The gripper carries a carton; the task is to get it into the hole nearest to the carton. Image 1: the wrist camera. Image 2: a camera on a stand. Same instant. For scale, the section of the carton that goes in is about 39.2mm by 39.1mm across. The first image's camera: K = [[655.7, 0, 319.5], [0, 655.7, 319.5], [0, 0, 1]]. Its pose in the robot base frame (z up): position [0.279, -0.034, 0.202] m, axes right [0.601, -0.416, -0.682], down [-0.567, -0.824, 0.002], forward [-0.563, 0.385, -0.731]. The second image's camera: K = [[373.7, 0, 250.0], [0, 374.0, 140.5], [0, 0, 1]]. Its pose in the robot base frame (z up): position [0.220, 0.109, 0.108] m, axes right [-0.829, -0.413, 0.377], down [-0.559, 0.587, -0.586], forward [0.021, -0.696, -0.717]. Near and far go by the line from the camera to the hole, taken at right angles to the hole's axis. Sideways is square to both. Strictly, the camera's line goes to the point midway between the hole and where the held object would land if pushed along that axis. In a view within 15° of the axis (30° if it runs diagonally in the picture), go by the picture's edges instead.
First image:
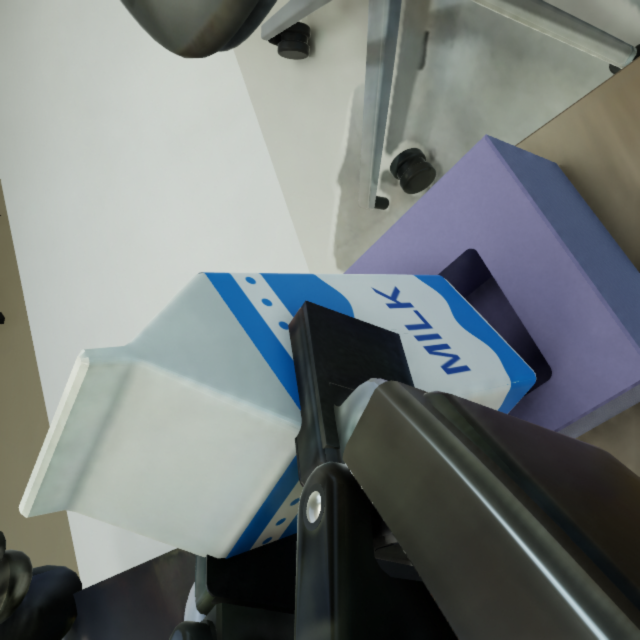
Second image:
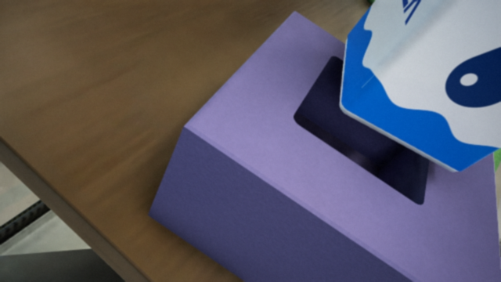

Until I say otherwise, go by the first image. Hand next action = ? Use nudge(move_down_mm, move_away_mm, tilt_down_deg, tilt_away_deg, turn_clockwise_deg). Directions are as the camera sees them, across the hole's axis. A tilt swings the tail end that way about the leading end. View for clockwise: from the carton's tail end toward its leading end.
nudge(-6.1, 0.9, -2, -3, 13)
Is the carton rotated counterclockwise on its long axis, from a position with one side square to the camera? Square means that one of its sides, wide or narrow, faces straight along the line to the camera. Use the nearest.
yes
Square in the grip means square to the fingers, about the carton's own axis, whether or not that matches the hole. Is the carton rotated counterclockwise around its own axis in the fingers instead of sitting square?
yes
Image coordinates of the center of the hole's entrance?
[455, 350]
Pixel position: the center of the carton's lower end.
[450, 373]
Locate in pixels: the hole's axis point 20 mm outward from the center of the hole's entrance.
[413, 353]
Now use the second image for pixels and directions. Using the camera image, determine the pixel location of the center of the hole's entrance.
[371, 120]
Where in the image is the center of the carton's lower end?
[392, 101]
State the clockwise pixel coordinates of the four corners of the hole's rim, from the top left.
[332, 53], [434, 121], [423, 208], [291, 119]
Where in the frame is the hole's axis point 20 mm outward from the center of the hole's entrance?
[418, 72]
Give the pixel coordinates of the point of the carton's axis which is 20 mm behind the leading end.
[445, 53]
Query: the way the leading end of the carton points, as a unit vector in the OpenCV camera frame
[-0.43, 0.56, 0.71]
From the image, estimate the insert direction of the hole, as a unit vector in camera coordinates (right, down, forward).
[-0.38, 0.59, 0.72]
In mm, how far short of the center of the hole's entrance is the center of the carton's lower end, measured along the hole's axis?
6 mm
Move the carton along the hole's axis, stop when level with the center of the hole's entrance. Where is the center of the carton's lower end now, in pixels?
[380, 113]
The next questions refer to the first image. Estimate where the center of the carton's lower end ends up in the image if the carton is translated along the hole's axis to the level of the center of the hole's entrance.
[460, 372]
